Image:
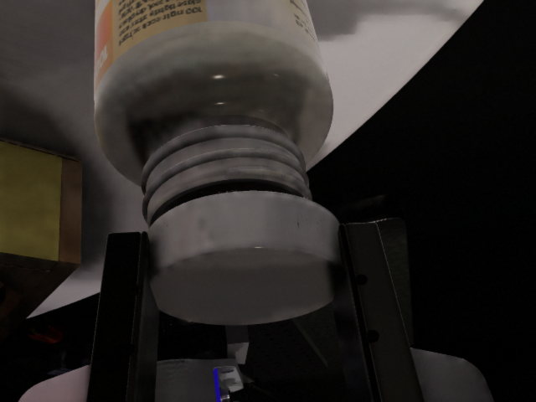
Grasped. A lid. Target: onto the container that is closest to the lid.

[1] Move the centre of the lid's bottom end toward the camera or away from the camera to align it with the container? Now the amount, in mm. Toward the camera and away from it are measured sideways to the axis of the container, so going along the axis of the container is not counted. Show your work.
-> Leading end at (244, 241), container at (230, 222)
Gap along the axis ≈ 6.1 mm
Pushed straight on, it lands at (240, 215)
Its miss has a component of 5.2 px toward the camera
Scale that way ≈ 2.29 px/mm
Offset = 5.2 / 2.29 = 2.3 mm
Final answer: 2.3 mm away

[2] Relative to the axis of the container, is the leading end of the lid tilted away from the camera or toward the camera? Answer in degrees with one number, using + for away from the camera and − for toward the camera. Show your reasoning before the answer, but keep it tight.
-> Leading end at (244, 241)
10 mm back along its center line: (246, 286)
If it were straight, that would be at (251, 286)
The difference has a component of 0.0 px toward the camera
At about 1.96 px/mm, that's 0.0 / 1.96 = 0.0 mm
Its back end leans asin(0.0 / 10) = 0° that way
Final answer: 0
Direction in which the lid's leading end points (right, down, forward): [-0.07, -0.86, 0.51]
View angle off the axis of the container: 61°
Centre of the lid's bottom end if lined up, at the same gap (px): (234, 247)
